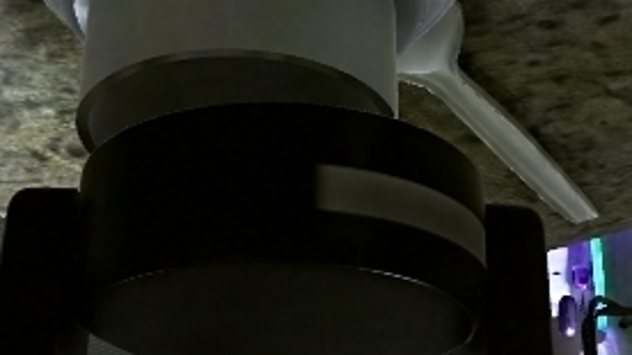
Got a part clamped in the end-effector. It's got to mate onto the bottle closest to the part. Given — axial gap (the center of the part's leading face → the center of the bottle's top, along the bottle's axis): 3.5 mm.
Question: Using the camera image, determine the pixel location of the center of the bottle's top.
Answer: (237, 135)
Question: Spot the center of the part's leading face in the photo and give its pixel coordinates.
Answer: (282, 189)
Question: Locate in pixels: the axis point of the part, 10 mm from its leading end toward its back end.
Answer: (279, 284)
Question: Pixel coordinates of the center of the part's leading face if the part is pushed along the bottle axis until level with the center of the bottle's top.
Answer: (283, 158)
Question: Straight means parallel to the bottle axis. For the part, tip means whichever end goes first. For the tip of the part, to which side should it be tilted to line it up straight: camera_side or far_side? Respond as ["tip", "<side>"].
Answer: ["tip", "far_side"]
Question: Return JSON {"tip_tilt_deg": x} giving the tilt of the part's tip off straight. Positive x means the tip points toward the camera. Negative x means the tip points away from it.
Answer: {"tip_tilt_deg": 3.3}
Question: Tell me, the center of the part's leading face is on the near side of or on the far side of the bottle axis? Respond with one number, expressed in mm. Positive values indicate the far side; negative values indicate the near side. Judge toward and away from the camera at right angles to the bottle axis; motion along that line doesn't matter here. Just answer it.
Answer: 4
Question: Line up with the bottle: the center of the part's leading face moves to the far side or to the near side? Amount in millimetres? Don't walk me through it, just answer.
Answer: 4 mm to the near side
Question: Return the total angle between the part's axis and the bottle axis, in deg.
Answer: 3.3
